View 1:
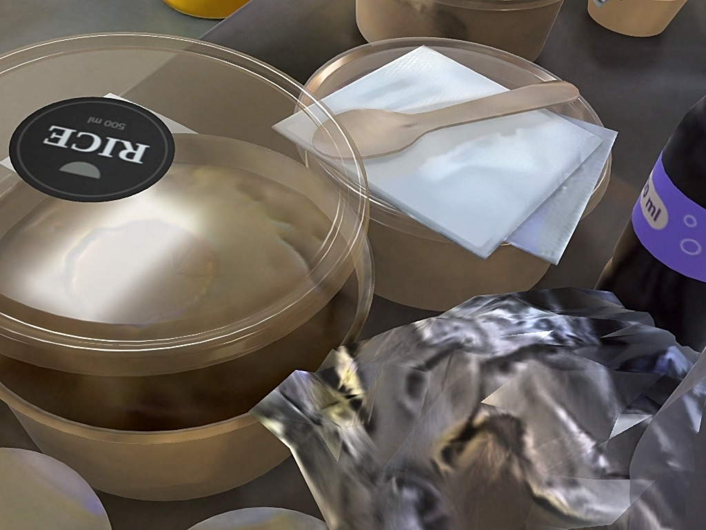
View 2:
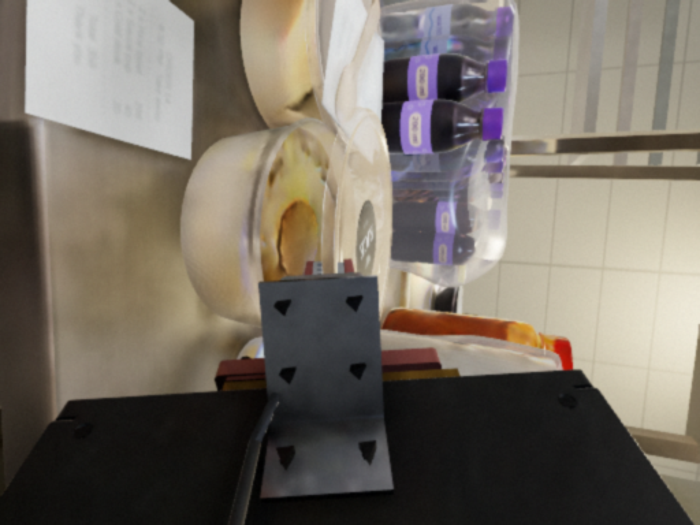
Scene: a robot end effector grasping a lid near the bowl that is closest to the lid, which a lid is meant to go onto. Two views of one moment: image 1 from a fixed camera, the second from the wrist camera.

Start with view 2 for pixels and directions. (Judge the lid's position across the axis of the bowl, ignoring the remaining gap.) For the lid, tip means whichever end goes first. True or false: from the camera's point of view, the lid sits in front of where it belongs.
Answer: True

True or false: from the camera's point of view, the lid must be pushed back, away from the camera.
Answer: True

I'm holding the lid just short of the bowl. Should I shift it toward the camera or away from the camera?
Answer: I should shift it away from the camera.

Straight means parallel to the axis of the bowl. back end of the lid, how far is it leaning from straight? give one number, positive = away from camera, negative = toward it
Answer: +5°
